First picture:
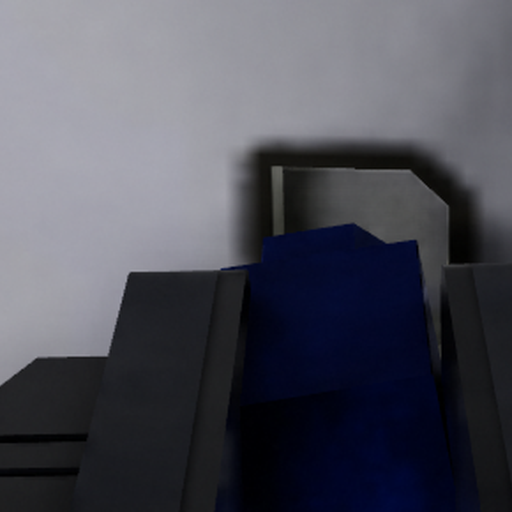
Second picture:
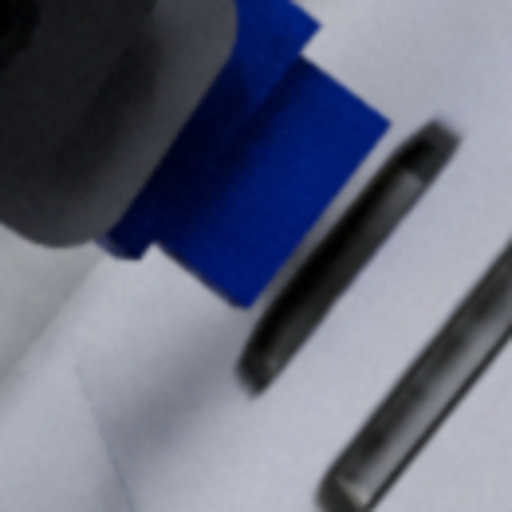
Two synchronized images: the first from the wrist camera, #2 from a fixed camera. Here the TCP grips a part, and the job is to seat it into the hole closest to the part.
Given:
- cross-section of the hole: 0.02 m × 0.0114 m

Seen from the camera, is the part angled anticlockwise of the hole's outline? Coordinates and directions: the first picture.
Yes
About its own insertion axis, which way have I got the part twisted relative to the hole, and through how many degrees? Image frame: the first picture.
Counterclockwise, through 9 degrees.
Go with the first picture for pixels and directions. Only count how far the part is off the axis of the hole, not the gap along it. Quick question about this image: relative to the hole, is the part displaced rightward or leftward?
It's displaced leftward.
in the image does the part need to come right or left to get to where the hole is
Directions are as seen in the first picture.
right
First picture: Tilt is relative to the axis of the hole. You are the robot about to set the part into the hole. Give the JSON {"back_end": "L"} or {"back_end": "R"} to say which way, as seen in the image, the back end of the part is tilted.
{"back_end": "R"}
